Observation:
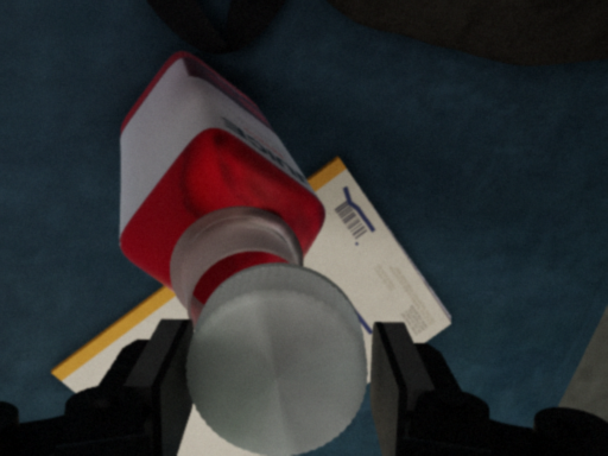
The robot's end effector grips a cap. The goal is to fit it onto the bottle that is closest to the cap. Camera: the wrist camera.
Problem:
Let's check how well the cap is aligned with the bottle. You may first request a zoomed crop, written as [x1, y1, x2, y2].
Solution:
[150, 156, 450, 456]
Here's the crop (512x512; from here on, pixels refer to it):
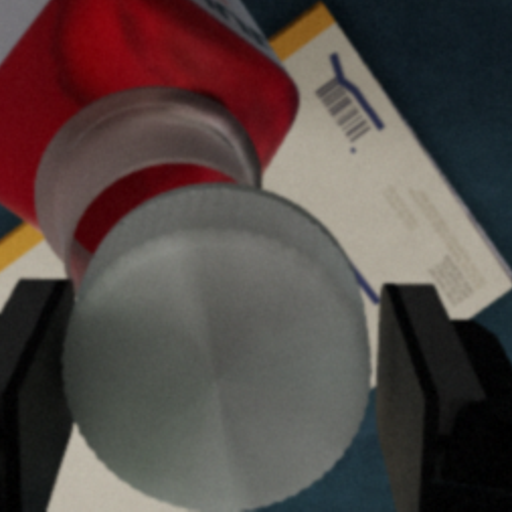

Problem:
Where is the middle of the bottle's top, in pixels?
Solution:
(170, 251)

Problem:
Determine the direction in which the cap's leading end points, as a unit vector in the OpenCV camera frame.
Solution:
[-0.01, -0.25, 0.97]

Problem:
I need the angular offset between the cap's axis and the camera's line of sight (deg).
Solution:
24°

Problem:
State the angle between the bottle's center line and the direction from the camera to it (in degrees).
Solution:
33°

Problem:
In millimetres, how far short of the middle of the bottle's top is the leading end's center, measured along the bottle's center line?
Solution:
23.8 mm

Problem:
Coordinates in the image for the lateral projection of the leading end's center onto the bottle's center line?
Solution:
(199, 338)

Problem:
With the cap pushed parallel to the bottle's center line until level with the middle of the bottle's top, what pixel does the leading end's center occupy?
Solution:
(190, 233)

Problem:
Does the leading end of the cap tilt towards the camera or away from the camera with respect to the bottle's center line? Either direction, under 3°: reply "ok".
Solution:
Away

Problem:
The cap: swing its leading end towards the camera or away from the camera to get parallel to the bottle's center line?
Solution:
Towards

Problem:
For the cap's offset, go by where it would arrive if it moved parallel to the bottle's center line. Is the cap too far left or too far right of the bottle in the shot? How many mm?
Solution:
Right, 4.0 mm

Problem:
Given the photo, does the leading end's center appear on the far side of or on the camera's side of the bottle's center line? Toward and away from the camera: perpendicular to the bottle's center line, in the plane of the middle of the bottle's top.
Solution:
Camera's side

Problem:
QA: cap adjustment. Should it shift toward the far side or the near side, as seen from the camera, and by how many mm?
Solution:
Far side, 2.1 mm

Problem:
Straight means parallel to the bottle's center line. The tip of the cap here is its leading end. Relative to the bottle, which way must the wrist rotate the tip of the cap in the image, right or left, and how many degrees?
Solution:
Left, 10 degrees

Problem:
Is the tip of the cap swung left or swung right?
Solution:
It's swung right.
